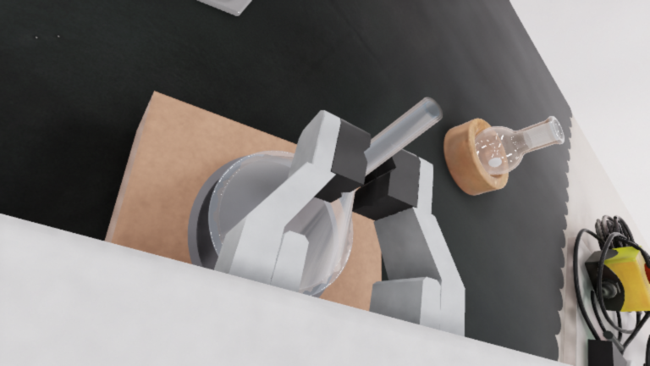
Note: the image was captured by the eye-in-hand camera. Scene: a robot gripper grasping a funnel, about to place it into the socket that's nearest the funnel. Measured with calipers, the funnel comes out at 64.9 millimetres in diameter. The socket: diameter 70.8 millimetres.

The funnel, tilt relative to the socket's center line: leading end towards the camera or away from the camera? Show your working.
Leading end at (287, 219)
50 mm back along its center line: (350, 171)
If it were straight, that would be at (370, 191)
The difference has a component of 11.2 px towards the camera
At about 2.26 px/mm, that's 11.2 / 2.26 = 5.0 mm
Its back end leans asin(5.0 / 50) = 6° that way, so its leading end points away from the camera
So: away
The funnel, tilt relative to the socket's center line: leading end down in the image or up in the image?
down
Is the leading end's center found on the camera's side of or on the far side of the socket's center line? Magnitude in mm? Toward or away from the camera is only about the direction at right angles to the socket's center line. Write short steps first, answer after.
Leading end at (287, 219), socket at (274, 233)
Gap along the axis ≈ 17.7 mm
Pushed straight in, it lands at (268, 225)
Its miss has a component of 3.7 px towards the camera
Scale that way ≈ 1.9 px/mm
Offset = 3.7 / 1.9 = 1.9 mm
So: camera's side, 1.9 mm
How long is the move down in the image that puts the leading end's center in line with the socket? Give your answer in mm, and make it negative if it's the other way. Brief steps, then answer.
Leading end at (287, 219), socket at (274, 233)
Gap along the axis ≈ 17.7 mm
Pushed straight in, it lands at (268, 225)
Its miss has a component of 8.6 px up in the image
Scale that way ≈ 2.15 px/mm
Offset = 8.6 / 2.15 = 4.0 mm
So: 4.0
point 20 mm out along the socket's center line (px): (297, 226)
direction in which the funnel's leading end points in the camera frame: [-0.47, 0.38, 0.80]
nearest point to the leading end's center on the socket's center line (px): (294, 227)
